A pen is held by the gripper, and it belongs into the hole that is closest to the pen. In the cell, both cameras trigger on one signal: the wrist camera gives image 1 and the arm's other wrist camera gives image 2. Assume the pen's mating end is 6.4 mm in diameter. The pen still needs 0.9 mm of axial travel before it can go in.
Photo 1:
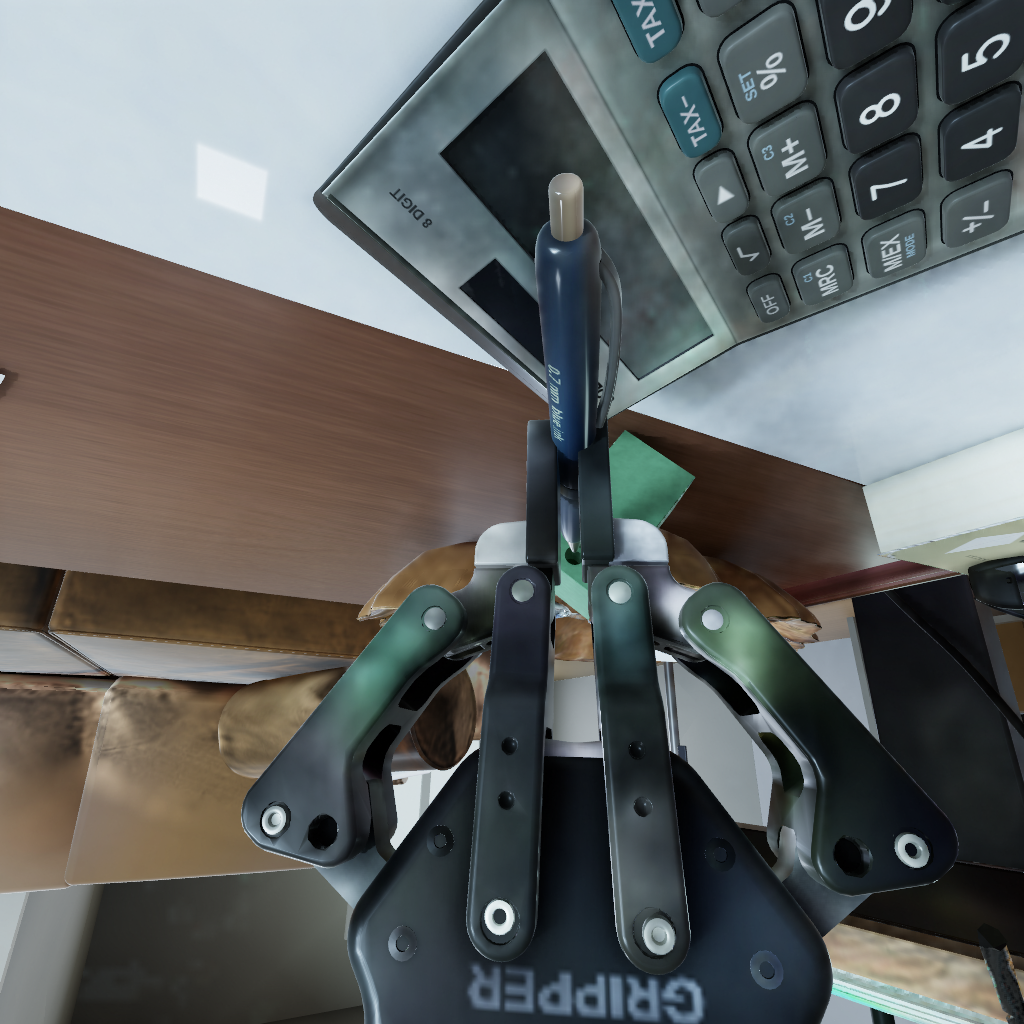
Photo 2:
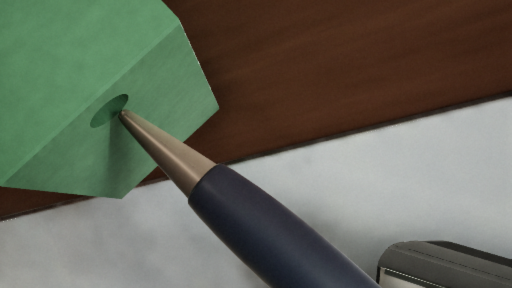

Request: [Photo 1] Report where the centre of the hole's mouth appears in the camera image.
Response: (574, 555)
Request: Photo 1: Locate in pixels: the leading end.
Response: (574, 550)
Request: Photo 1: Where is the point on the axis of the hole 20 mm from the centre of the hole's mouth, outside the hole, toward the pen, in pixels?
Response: (580, 537)
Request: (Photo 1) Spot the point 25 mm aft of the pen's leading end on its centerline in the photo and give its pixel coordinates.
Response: (574, 523)
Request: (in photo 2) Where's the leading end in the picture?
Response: (120, 112)
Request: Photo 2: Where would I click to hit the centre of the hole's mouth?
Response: (109, 111)
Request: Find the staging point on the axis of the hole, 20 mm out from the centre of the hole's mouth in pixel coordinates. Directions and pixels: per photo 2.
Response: (199, 209)
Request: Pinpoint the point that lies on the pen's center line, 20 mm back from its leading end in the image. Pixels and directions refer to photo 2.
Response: (219, 198)
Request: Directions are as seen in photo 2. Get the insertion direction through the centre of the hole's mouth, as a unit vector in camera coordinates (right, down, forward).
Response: [-0.69, -0.72, 0.11]
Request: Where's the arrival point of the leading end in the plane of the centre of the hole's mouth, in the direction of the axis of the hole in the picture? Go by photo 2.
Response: (116, 107)
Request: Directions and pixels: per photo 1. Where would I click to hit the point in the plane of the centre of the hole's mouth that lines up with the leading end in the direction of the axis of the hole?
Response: (574, 551)
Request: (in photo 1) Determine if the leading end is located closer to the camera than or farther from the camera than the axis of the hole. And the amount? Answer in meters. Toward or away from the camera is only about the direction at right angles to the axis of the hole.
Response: 0.0015 m farther
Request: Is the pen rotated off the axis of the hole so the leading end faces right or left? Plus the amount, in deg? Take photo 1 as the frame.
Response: 6° right
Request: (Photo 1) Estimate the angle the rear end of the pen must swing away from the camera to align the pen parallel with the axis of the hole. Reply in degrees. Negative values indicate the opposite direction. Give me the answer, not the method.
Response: -1
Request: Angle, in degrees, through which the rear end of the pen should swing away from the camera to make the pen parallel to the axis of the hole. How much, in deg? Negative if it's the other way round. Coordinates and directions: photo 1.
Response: -1
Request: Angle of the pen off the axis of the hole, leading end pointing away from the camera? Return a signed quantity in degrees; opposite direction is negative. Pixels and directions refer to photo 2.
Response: +2
